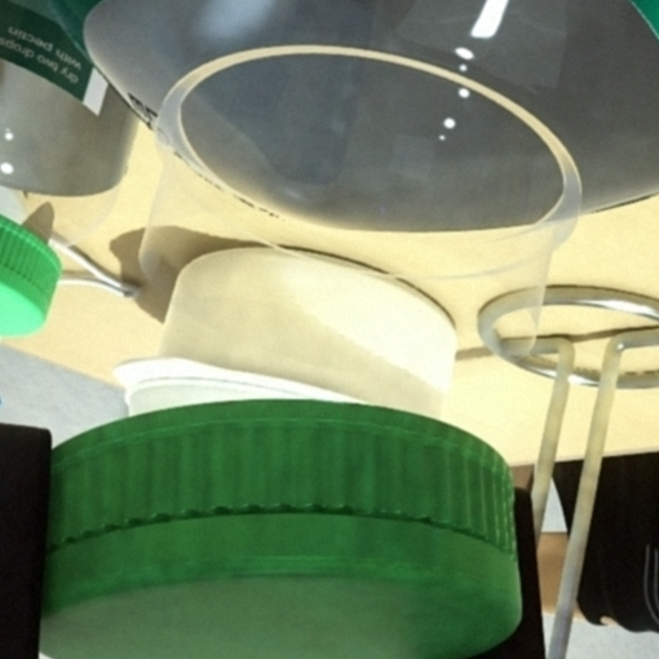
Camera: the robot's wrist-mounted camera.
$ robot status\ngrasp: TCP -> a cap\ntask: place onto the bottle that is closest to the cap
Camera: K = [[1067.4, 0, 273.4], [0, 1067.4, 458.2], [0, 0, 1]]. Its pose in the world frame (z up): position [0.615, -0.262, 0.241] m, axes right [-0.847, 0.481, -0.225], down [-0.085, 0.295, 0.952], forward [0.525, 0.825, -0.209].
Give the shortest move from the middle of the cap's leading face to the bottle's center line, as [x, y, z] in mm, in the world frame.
[-2.0, 1.5, 0.0]
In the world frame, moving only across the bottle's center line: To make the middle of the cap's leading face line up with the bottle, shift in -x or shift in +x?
-x
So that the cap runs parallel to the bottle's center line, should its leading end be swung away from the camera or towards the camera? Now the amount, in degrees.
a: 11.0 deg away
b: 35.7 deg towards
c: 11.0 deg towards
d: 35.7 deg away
c
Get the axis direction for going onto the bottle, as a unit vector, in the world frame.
[0.00, 0.00, -1.00]
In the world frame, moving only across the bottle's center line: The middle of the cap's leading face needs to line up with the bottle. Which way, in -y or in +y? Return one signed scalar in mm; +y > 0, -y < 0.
2
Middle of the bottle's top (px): (361, 192)
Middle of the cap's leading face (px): (268, 502)
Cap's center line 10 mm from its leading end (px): (270, 580)
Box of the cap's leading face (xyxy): [22, 397, 512, 570]
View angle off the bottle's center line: 63.3 deg
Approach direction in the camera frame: [0.23, -0.95, 0.21]
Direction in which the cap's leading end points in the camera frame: [-0.02, -0.92, 0.38]
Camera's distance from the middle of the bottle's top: 14.5 cm
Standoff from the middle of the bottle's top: 43 mm
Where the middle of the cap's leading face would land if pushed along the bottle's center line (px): (342, 187)
